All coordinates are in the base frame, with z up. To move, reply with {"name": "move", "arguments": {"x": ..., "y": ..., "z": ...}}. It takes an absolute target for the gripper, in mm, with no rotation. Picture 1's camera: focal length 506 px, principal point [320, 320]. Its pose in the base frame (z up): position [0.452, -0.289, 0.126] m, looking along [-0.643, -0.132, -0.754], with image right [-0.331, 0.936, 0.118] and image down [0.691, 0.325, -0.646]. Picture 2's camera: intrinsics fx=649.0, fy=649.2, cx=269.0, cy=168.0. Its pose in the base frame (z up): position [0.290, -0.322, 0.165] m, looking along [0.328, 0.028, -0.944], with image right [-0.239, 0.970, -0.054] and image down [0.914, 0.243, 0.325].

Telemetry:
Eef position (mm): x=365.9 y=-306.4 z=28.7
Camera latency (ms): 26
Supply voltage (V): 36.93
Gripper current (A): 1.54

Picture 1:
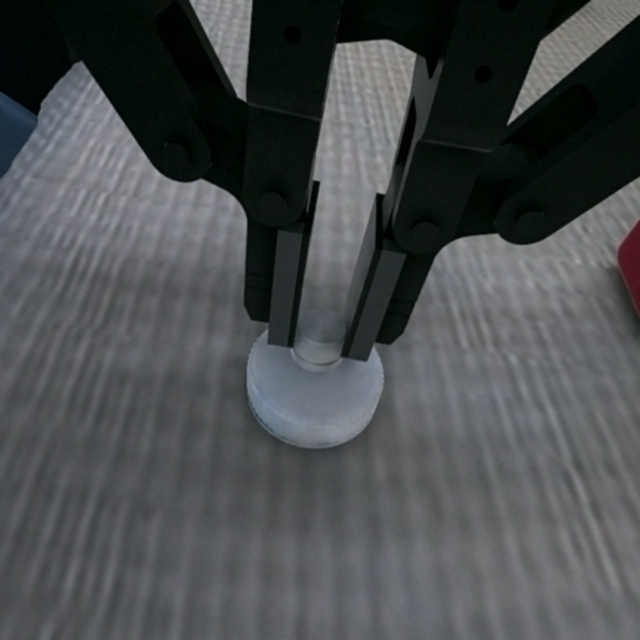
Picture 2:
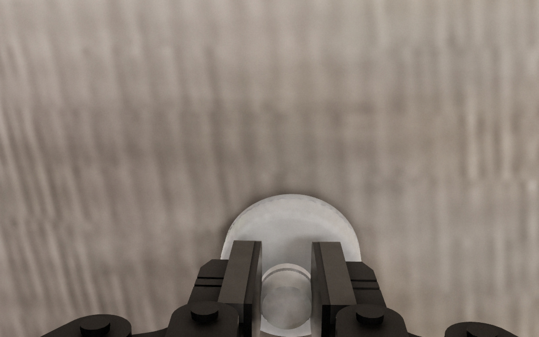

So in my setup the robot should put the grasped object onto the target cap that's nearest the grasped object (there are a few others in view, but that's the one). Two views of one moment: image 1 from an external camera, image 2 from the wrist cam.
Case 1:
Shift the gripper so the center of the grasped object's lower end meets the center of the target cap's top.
{"name": "move", "arguments": {"x": 365.9, "y": -305.8, "z": 23.2}}
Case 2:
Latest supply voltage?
36.93 V
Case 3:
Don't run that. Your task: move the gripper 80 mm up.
{"name": "move", "arguments": {"x": 365.9, "y": -306.4, "z": 108.7}}
